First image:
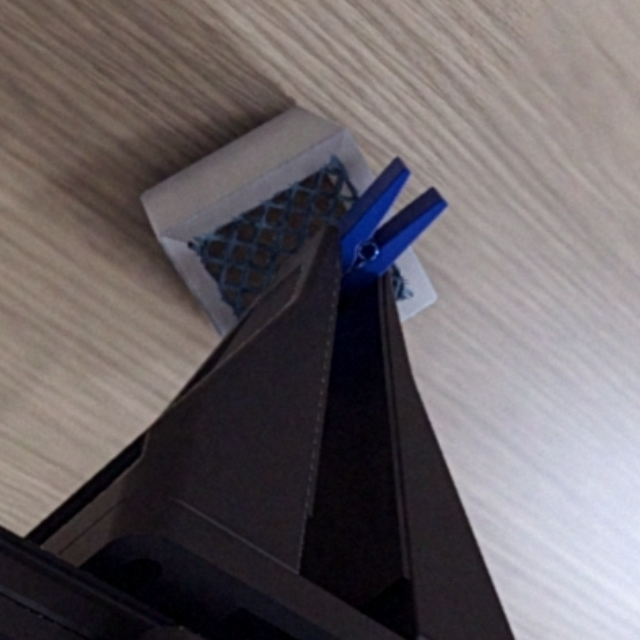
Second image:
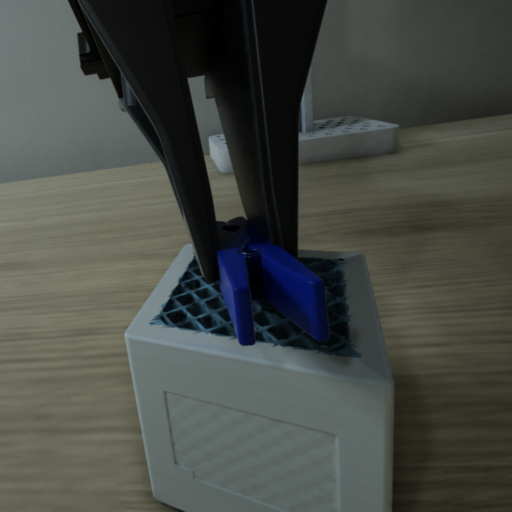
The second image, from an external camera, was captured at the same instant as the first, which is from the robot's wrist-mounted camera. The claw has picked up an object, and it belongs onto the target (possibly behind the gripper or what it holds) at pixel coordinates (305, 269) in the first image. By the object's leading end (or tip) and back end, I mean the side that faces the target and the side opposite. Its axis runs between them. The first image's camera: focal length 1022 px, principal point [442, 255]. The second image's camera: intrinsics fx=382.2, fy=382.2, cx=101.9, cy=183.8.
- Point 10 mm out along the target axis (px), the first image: [319, 284]
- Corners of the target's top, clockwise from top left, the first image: [153, 236], [347, 123], [440, 299], [265, 409]
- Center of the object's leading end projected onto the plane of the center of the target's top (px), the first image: [329, 258]
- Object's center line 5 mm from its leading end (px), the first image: [339, 274]
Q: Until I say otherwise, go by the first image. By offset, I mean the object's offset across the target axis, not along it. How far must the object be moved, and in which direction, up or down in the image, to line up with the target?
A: 1.7 mm down
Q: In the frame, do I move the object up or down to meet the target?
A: down
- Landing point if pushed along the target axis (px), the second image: [247, 303]
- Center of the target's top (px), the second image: [253, 290]
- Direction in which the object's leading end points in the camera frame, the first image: [-0.24, -0.37, 0.90]
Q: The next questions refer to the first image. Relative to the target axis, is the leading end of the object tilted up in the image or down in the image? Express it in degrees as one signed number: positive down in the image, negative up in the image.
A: -7
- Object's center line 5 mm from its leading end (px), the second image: [242, 257]
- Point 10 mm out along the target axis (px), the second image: [250, 242]
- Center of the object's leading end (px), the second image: [245, 283]
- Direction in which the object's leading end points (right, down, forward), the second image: [0.14, 0.99, 0.07]
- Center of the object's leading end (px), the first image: [335, 263]
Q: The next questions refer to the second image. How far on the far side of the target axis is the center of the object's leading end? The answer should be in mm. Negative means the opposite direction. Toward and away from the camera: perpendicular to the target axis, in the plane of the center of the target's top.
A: -4.7
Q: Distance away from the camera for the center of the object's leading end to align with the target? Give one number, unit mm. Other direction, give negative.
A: 4.7
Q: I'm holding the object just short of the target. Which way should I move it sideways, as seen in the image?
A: Right.
